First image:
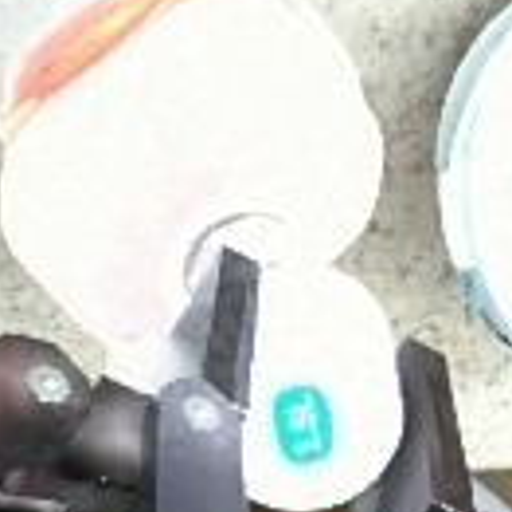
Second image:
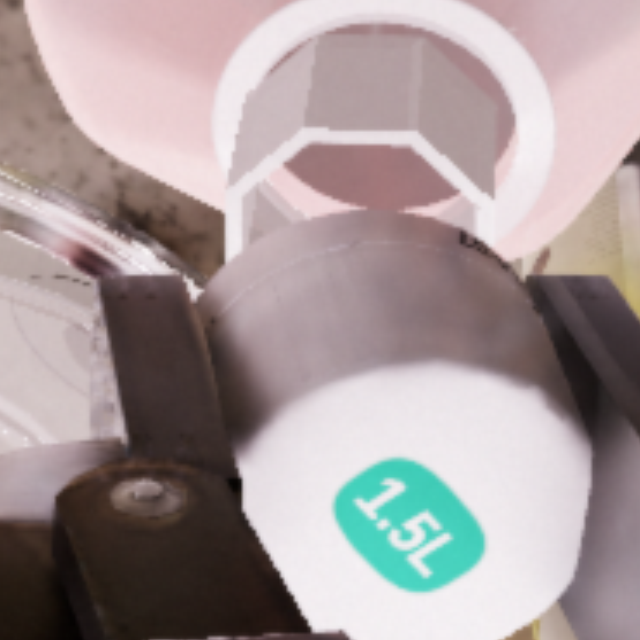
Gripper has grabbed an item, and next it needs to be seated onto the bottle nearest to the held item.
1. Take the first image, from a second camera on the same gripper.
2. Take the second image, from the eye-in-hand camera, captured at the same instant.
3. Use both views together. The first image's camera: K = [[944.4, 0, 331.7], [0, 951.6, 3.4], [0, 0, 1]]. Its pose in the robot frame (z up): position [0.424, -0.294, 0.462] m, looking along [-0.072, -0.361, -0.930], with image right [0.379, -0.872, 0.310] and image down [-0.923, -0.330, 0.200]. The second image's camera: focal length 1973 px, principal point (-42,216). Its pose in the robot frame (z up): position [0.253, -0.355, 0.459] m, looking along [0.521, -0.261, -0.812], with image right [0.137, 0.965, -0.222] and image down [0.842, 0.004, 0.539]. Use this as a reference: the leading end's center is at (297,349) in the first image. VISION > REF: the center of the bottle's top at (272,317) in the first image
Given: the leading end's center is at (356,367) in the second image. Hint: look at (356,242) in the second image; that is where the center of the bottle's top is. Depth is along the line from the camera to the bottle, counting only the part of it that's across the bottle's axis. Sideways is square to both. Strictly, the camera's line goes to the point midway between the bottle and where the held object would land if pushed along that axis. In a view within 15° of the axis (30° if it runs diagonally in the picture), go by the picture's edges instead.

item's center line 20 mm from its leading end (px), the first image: (302,420)
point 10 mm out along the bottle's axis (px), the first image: (287,346)
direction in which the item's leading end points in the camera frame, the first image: [-0.07, -0.17, 0.98]
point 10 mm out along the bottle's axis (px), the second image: (350,305)
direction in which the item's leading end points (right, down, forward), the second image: [0.00, -0.47, 0.88]
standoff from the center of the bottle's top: 15 mm
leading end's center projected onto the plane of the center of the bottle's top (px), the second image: (366,266)
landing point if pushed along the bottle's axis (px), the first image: (274,304)

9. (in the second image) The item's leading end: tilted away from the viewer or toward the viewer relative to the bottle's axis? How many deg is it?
away, 5.1°

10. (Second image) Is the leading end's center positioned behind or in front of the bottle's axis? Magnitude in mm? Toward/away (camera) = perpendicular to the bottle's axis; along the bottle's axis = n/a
behind, 3 mm

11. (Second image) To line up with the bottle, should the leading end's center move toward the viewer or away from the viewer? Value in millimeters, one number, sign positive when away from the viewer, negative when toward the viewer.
-3

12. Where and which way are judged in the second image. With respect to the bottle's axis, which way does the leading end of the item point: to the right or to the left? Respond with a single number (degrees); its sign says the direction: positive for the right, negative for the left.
-13.1

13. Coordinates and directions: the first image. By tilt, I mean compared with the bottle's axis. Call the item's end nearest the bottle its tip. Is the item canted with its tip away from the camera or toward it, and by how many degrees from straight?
Tip away from the camera, 7.5°

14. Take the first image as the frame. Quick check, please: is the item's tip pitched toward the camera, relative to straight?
No
